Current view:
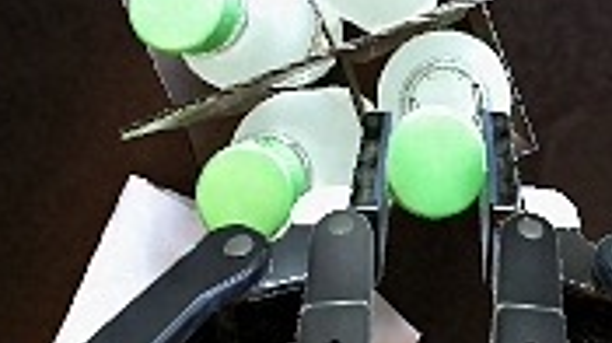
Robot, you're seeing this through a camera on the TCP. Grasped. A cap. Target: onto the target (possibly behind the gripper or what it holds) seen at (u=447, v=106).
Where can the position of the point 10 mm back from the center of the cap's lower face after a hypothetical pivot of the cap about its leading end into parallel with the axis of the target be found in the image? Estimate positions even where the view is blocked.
(435, 160)

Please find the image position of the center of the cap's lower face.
(435, 155)

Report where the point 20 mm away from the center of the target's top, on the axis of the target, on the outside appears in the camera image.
(448, 110)

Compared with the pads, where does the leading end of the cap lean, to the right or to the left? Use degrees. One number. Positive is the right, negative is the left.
0

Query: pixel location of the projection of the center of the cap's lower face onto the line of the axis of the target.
(447, 107)

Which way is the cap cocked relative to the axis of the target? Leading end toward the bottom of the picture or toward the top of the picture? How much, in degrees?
1 degree down

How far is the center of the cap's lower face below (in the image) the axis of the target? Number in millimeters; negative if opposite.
+12.2

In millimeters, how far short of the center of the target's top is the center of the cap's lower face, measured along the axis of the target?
Can't tell exactly when looking along the axis: roughly 0 to 7 mm. A side view would settle it.

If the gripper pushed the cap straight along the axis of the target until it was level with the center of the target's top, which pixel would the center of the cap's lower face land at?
(435, 154)

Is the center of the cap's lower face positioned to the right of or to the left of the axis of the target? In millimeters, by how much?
3.0 mm left

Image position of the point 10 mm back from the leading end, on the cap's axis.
(435, 159)
